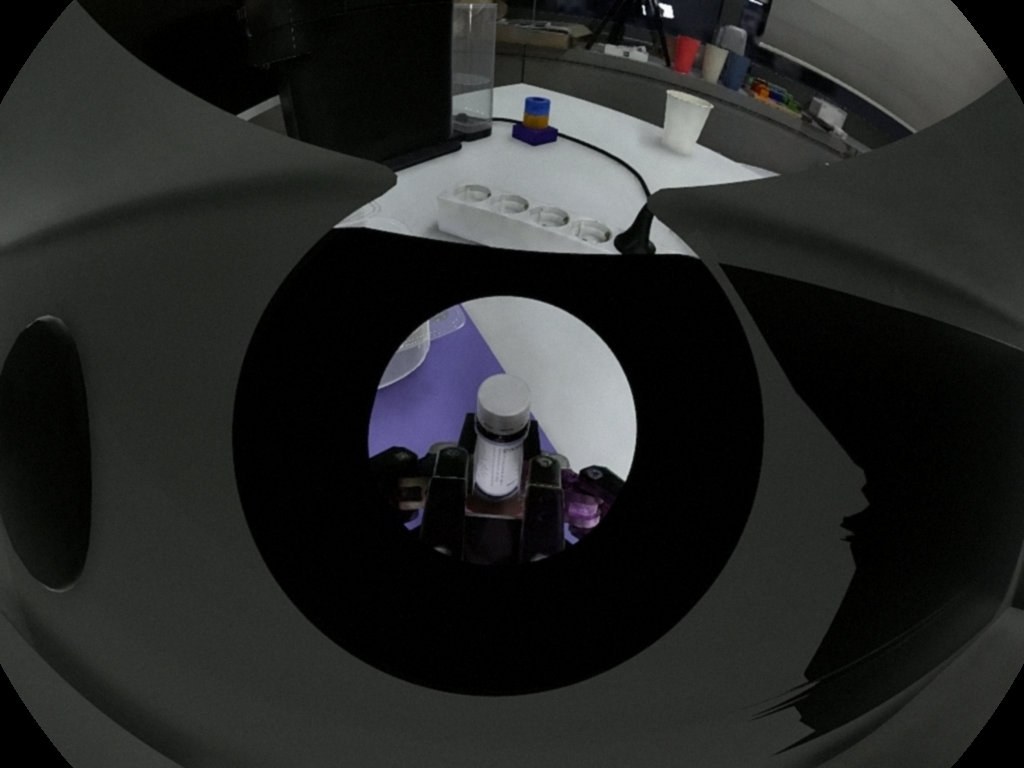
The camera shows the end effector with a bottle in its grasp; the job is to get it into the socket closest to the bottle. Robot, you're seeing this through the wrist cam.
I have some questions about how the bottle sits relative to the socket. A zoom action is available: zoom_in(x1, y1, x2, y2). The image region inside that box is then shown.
zoom_in(400, 390, 570, 560)
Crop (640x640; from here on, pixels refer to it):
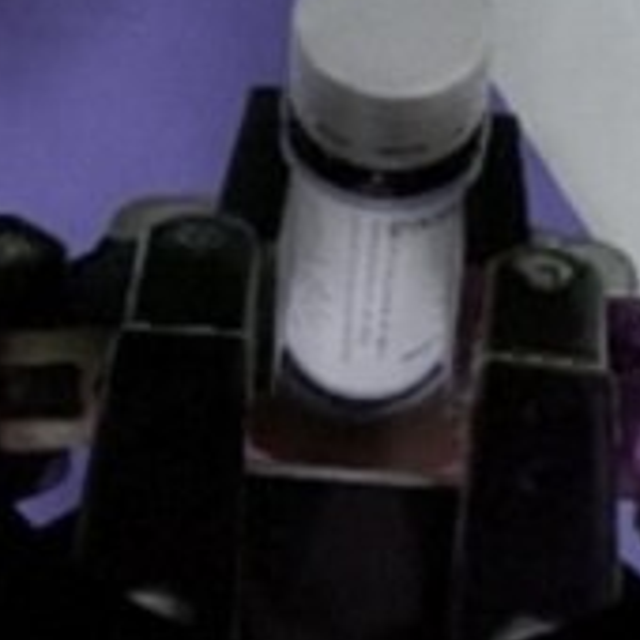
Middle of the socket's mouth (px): [365, 321]
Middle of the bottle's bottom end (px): [365, 335]
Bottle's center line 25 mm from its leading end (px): [372, 254]
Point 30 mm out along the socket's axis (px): [373, 234]
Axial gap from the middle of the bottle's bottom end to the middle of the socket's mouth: 3 mm
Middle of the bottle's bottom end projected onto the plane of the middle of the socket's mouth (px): [364, 341]

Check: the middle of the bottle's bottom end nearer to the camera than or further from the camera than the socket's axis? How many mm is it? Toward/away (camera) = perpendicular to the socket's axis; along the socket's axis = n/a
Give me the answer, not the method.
3 mm nearer

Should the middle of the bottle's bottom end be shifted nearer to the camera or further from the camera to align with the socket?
Further

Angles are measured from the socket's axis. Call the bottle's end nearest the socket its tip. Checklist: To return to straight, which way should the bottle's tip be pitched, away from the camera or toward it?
The tip should be pitched 4° away from the camera.

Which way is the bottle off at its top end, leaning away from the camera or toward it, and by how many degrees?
Away from the camera, 4°
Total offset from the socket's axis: 3 mm
